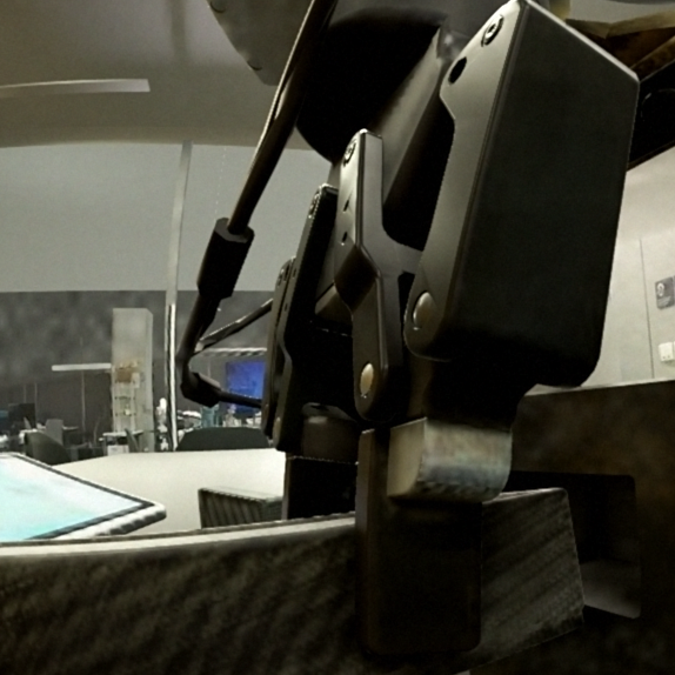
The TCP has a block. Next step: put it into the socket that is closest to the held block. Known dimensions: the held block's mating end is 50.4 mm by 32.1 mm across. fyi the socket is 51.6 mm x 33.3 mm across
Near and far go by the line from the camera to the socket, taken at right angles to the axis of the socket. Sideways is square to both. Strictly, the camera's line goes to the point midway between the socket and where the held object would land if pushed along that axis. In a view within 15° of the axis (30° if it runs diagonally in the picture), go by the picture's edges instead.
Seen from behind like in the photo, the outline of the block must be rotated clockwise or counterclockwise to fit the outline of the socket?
clockwise
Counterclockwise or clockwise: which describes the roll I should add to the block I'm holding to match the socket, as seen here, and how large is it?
Clockwise, 6.2°.
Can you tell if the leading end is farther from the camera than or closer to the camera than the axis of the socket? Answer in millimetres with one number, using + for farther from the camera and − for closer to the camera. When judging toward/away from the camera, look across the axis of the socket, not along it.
8.9
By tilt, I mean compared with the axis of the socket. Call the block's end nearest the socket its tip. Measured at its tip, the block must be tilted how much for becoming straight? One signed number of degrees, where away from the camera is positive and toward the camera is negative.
-3.1°
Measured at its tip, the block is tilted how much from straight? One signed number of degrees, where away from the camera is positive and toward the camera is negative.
+3.1°
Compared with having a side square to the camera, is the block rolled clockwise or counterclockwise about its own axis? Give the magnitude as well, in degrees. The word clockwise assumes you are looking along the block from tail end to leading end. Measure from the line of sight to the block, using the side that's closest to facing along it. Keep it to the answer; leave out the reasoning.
clockwise, 11.3°
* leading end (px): x=515, y=552
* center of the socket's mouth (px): x=562, y=536
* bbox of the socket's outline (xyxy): [500, 467, 643, 621]
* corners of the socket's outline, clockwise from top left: x=500, y=467, x=634, y=475, x=643, y=621, x=510, y=580
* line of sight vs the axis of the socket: 52.6°
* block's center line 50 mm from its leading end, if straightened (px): x=321, y=590
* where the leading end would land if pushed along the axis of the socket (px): x=543, y=545
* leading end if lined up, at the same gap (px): x=534, y=543
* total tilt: 3.3°
